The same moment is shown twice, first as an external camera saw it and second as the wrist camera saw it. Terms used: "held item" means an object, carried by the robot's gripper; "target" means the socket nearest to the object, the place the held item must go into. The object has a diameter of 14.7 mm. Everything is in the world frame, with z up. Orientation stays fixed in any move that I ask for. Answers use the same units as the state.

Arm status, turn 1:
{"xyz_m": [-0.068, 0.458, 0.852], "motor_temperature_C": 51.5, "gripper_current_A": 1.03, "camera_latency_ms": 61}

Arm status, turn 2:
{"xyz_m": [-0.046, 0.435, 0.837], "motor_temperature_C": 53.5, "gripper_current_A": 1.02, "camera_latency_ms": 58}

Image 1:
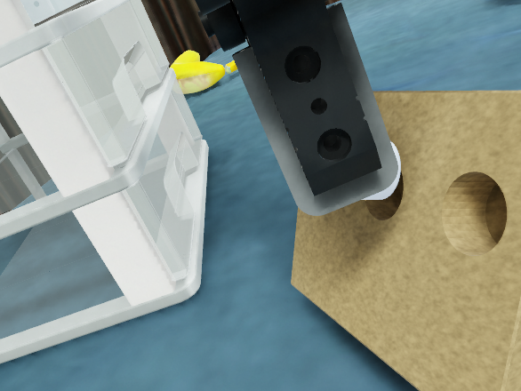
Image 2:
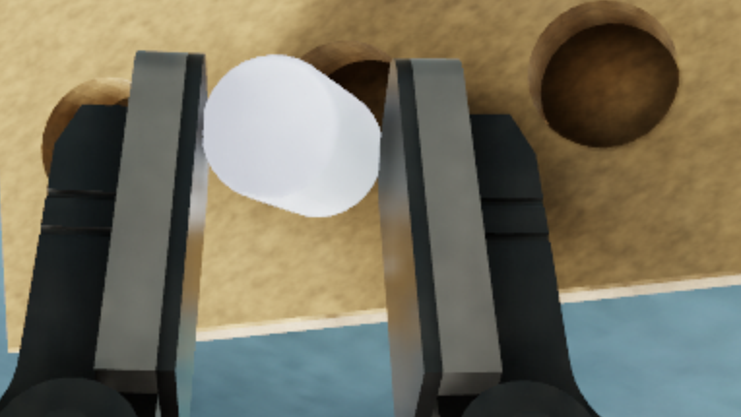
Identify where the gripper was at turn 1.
[-0.068, 0.458, 0.852]
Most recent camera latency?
58 ms
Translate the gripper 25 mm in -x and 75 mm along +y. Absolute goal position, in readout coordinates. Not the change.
[-0.071, 0.510, 0.837]
